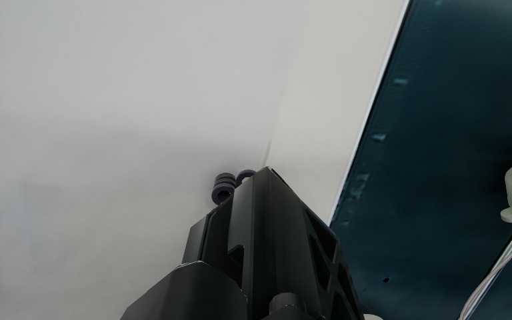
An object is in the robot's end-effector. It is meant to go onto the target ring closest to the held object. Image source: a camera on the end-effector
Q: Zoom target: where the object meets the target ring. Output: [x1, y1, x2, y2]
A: [180, 90, 310, 220]
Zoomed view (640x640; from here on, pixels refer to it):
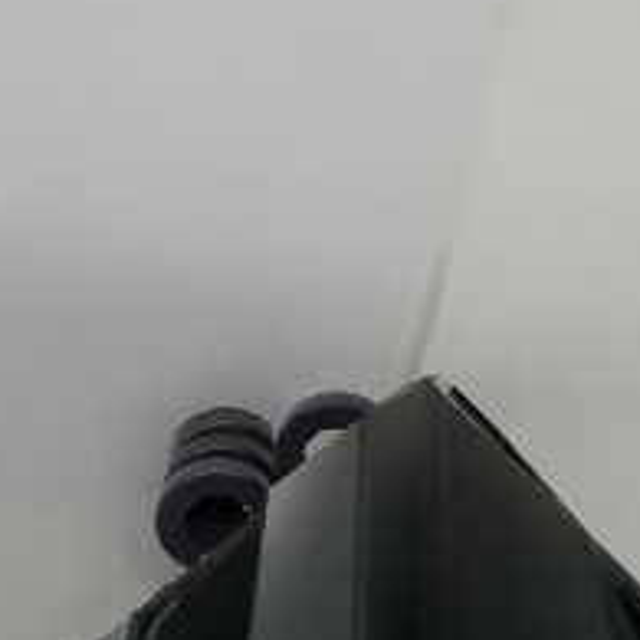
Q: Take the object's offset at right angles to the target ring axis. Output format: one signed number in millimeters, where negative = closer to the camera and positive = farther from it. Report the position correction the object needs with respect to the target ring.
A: 7.1
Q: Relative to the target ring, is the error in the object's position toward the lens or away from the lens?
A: Toward the lens
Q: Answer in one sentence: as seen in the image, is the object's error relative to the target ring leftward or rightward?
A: Its error is rightward.
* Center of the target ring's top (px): [217, 524]
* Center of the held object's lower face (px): [337, 446]
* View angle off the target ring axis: 33 degrees
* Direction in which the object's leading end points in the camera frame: [0.00, -0.43, 0.90]
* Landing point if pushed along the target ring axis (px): [335, 432]
